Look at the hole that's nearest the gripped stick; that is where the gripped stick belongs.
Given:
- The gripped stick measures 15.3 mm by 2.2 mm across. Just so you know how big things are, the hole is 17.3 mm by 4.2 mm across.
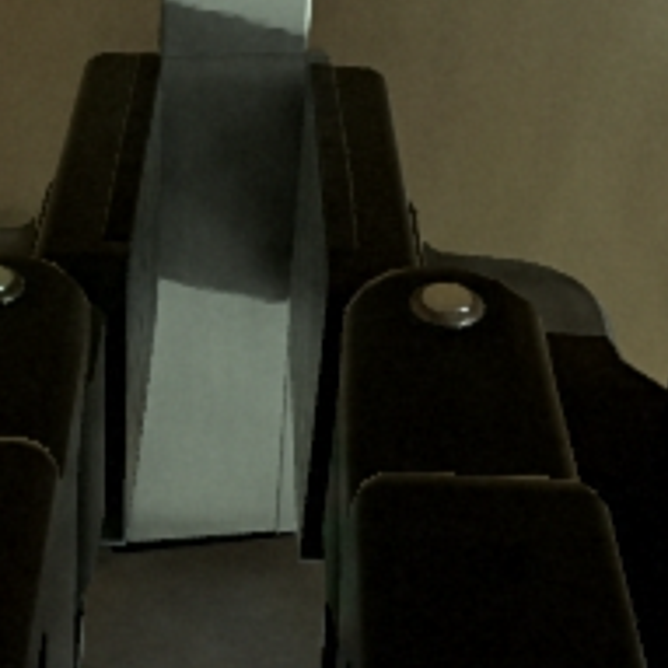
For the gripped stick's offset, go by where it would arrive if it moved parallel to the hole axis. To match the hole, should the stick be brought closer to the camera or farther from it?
Farther
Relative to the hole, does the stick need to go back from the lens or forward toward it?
Back from the lens, 5 mm.
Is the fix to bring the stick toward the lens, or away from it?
Away from the lens, 5 mm.
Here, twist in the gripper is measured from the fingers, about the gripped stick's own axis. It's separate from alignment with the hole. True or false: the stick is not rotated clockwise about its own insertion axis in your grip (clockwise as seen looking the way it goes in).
True
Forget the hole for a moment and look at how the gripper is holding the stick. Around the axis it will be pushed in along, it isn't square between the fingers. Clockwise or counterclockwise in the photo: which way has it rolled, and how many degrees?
counterclockwise, 13 degrees
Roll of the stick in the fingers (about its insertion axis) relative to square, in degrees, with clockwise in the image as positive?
-13°
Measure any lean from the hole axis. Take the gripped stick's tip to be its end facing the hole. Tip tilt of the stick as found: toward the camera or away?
As found, the tip is tilted 3° toward the camera.
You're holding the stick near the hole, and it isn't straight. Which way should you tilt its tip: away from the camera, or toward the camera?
away
